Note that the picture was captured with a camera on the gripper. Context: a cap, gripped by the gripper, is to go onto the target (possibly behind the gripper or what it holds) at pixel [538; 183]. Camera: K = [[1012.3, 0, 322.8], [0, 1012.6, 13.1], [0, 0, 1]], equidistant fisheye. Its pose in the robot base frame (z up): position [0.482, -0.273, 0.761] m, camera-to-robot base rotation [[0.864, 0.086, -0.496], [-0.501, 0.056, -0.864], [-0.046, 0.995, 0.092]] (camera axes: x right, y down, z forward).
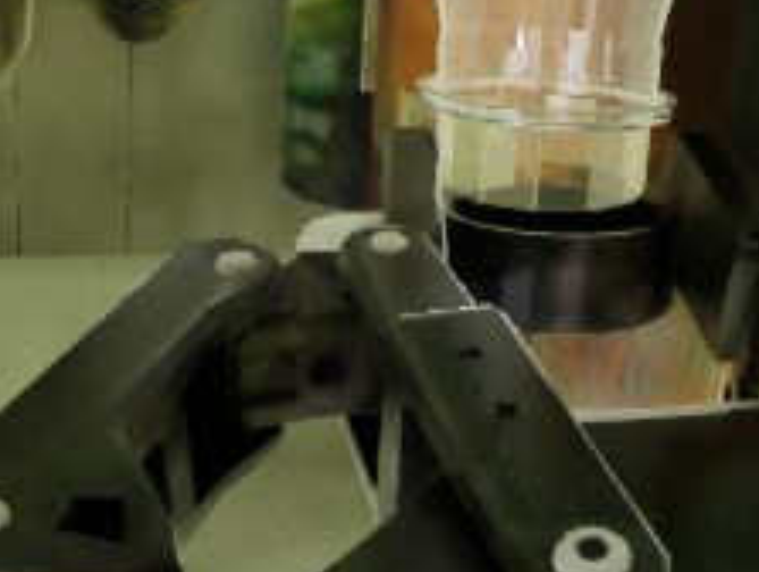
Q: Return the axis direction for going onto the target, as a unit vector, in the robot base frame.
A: [0.00, 0.00, -1.00]
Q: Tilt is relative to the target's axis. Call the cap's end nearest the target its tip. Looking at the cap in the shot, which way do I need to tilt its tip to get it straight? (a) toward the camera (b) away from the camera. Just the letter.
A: a
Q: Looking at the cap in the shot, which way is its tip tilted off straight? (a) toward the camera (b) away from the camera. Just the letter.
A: b
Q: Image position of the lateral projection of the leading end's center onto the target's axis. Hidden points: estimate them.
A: (537, 204)
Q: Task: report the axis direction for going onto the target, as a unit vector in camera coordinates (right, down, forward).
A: [0.05, -0.99, -0.09]
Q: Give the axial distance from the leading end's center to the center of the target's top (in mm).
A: 3.5 mm
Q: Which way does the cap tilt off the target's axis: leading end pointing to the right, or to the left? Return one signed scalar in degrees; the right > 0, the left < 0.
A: -3
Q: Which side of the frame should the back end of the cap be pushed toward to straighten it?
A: Left
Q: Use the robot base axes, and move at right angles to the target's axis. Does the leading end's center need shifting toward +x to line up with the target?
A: no
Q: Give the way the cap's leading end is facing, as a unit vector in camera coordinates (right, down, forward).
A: [0.01, -1.00, -0.03]
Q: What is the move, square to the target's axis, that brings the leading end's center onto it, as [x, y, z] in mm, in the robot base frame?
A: [-3.2, 1.1, 0.0]
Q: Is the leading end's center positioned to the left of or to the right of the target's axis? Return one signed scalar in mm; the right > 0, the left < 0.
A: 3.4
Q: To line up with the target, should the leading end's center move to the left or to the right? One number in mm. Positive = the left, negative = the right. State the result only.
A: 3.4
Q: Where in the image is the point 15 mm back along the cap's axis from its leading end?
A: (553, 296)
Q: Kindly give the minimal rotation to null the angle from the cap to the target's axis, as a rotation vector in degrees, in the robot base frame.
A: [2, -4, 0]
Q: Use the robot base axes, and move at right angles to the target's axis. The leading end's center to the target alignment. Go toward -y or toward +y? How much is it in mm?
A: +y, 1.1 mm
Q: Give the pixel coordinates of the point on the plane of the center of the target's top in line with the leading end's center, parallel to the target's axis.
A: (559, 185)
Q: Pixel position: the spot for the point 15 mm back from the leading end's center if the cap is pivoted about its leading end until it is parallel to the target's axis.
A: (548, 294)
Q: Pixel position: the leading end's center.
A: (557, 206)
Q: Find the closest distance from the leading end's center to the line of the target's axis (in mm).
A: 3.4 mm
